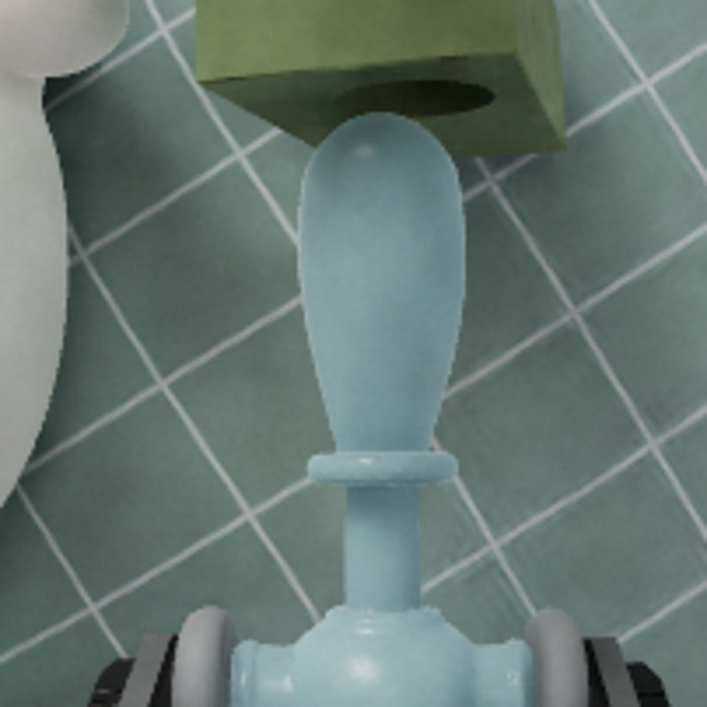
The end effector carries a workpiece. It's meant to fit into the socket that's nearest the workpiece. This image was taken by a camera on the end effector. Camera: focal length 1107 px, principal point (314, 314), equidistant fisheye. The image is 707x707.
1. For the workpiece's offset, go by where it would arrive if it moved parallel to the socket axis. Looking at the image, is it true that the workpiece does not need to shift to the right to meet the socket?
No
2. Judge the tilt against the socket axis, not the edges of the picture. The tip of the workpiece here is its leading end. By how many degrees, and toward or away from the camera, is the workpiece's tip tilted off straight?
7 degrees, away from the camera.
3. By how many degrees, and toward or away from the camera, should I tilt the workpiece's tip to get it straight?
7 degrees, toward the camera.
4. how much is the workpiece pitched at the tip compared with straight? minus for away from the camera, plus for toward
-7°
